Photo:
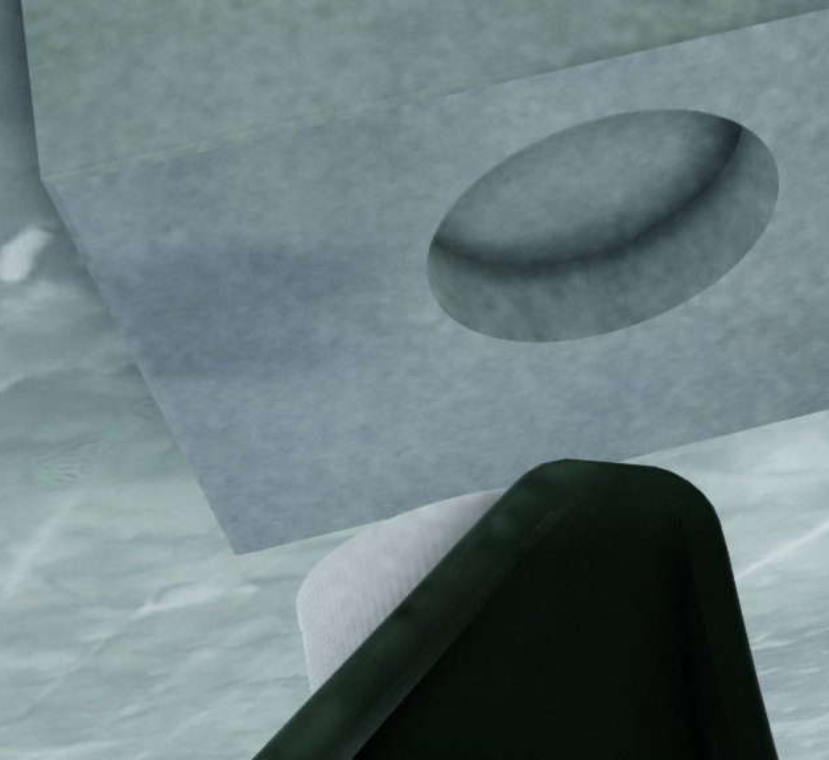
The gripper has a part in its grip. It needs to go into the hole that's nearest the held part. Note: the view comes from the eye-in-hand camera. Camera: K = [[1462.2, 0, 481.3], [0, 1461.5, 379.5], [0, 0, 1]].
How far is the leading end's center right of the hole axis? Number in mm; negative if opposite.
-17.7
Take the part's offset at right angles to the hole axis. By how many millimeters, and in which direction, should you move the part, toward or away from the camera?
2.6 mm toward the camera
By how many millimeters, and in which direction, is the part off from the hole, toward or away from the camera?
2.6 mm away from the camera
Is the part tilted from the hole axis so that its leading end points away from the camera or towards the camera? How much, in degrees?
0 degrees
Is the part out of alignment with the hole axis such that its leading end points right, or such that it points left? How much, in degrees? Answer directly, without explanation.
2 degrees right
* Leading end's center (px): (484, 576)
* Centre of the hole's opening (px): (604, 237)
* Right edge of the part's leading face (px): (667, 528)
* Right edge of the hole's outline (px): (779, 182)
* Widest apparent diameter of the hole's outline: 367 px
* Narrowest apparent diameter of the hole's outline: 207 px
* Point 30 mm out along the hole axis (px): (714, 545)
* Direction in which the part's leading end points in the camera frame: [-0.19, -0.84, 0.51]
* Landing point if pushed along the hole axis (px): (415, 313)
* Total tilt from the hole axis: 2 degrees
